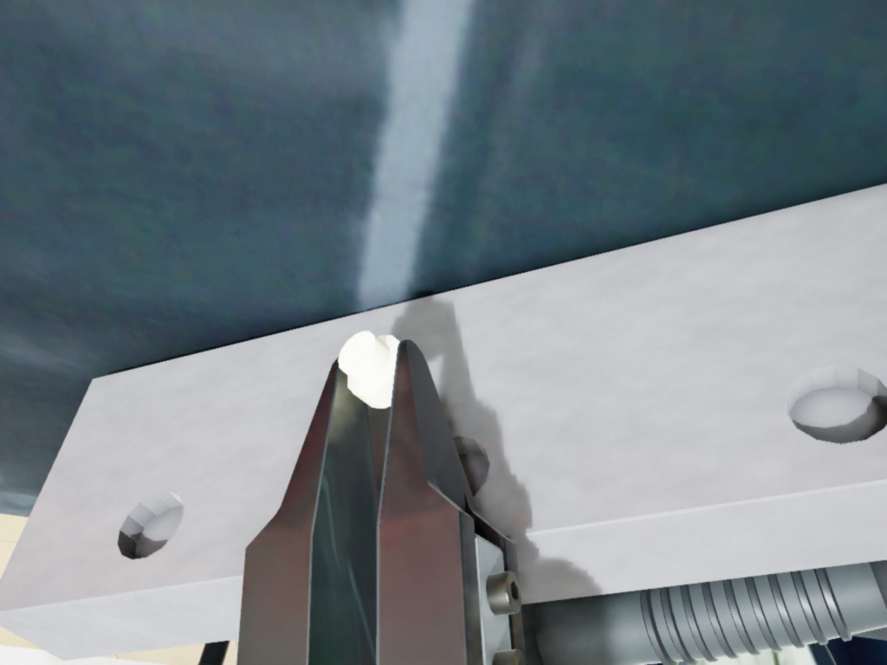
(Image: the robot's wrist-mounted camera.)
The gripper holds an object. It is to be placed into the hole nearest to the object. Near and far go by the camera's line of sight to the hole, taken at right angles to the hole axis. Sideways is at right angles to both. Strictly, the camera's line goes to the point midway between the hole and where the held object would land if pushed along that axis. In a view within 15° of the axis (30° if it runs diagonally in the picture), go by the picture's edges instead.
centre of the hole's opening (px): [449, 471]
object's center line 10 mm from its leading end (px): [356, 351]
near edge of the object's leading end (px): [405, 400]
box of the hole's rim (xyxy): [410, 436, 489, 509]
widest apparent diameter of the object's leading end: 68 px
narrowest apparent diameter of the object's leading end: 42 px
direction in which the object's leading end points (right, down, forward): [0.57, 0.52, 0.64]
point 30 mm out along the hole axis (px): [385, 372]
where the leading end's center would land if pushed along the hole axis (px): [439, 453]

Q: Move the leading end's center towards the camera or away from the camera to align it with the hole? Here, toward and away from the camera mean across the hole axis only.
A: towards

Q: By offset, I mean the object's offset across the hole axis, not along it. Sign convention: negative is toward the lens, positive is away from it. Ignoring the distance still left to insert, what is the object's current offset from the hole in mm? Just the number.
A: 5.0

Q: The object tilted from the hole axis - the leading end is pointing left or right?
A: right
